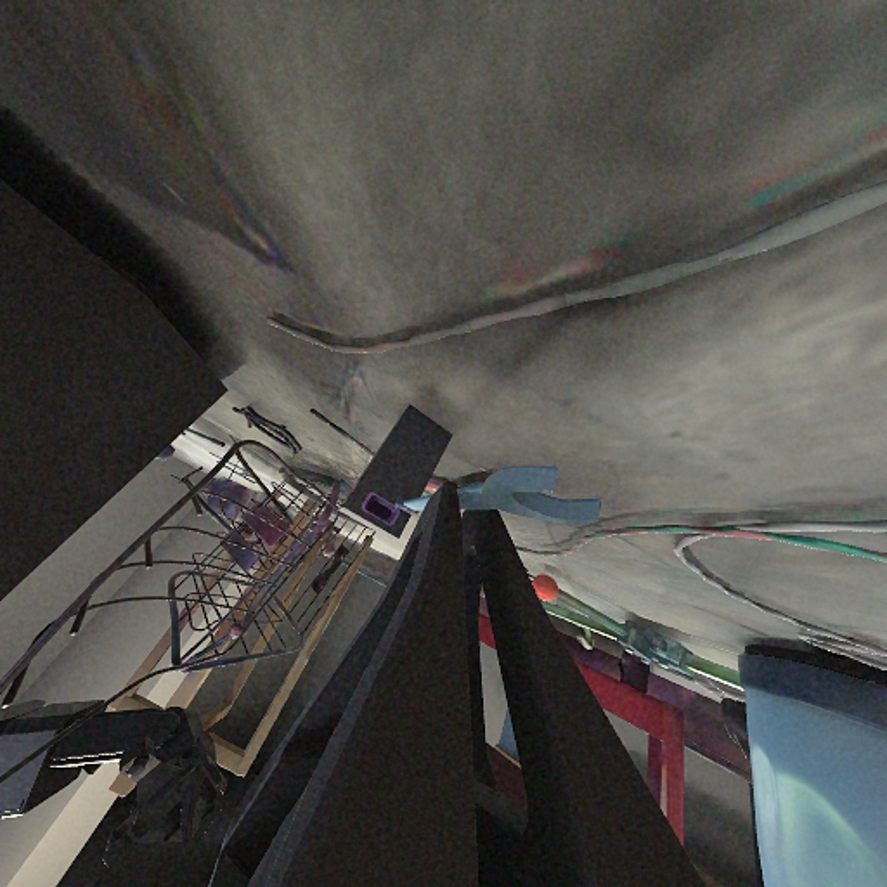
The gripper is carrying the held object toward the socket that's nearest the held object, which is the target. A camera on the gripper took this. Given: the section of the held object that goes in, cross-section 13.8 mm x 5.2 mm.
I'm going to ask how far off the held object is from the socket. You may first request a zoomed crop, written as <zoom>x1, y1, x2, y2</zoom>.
<zoom>320, 420, 500, 600</zoom>
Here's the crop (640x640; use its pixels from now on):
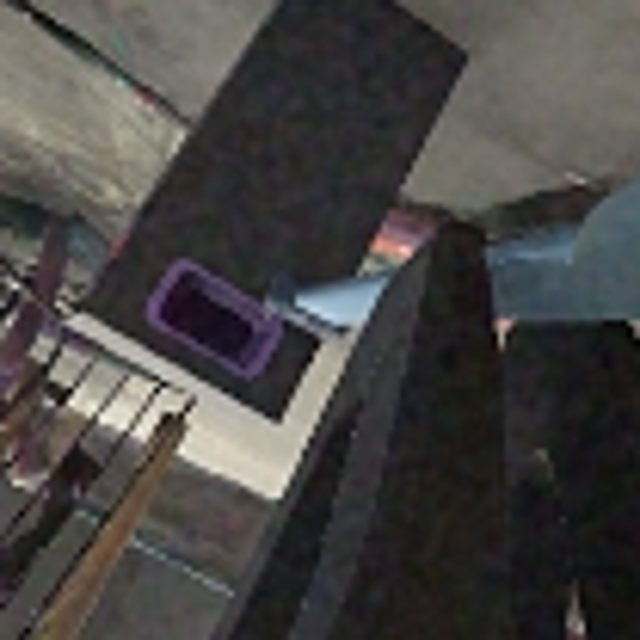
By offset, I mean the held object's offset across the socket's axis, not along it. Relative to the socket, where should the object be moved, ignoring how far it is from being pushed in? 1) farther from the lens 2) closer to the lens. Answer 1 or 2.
2
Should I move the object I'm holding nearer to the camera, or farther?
I should move it nearer.
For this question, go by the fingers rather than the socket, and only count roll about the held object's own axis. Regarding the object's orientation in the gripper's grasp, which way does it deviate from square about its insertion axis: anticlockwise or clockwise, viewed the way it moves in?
Clockwise
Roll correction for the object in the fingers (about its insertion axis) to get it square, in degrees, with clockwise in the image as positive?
-6°
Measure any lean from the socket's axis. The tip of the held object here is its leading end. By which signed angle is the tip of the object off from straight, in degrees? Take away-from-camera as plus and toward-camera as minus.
+6°
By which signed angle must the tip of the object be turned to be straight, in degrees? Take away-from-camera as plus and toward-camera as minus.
-6°
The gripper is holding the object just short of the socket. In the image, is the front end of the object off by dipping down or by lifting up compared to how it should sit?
up
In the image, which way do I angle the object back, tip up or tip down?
Tip down
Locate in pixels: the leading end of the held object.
(300, 307)
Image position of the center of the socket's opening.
(216, 318)
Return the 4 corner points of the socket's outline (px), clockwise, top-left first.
(184, 265), (276, 320), (248, 372), (153, 317)
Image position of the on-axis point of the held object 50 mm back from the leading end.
(396, 298)
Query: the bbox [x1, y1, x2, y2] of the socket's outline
[153, 265, 276, 372]
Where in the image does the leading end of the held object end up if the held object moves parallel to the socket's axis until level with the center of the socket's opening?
(273, 315)
